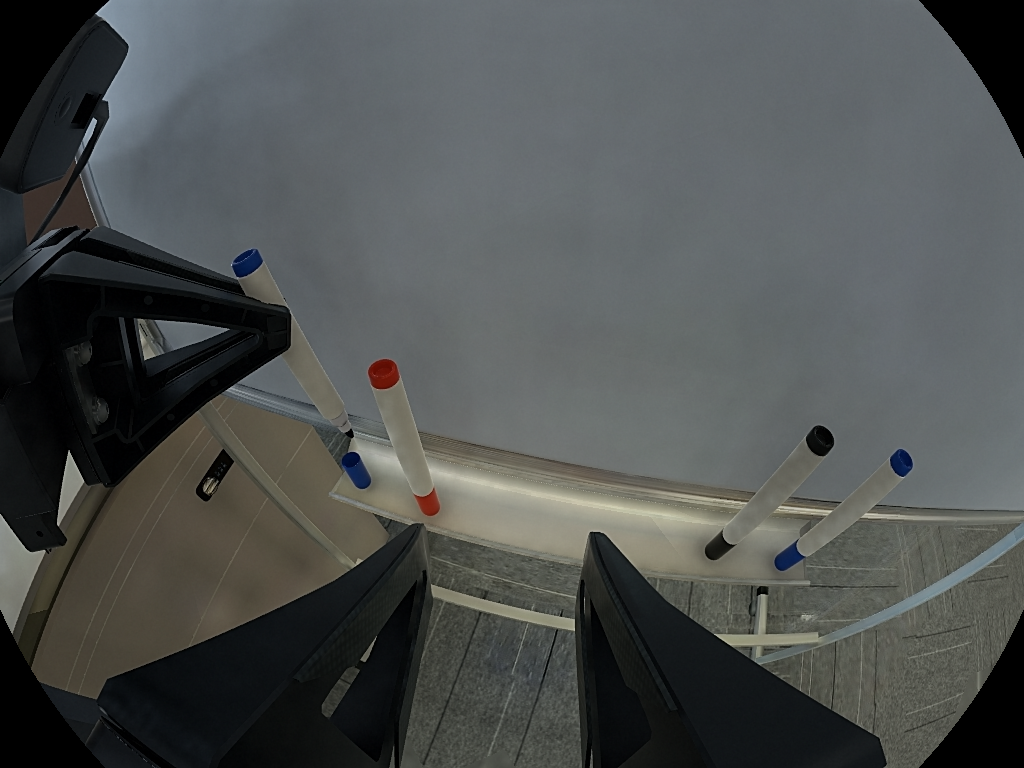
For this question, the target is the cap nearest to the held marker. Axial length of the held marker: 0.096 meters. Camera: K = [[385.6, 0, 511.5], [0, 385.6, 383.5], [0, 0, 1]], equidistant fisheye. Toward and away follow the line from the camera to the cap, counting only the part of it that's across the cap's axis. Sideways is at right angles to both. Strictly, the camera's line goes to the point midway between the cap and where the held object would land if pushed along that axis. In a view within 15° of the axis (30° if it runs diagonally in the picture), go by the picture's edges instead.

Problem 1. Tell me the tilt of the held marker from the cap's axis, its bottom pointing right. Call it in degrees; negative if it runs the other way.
5
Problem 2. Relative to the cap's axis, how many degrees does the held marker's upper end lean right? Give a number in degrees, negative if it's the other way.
-5
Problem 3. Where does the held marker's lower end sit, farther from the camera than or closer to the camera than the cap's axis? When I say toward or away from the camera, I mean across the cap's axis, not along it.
Closer
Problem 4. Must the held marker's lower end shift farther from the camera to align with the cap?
Yes
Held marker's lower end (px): [352, 437]
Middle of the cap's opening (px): [350, 459]
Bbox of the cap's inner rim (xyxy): [342, 452, 358, 467]
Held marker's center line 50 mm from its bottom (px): [301, 359]
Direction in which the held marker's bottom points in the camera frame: [0.11, 0.67, 0.74]
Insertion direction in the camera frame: [0.01, 0.69, 0.73]
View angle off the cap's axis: 39 degrees
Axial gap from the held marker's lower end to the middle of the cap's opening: 23 mm
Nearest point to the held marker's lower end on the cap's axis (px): [335, 433]
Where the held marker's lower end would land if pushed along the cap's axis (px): [367, 463]
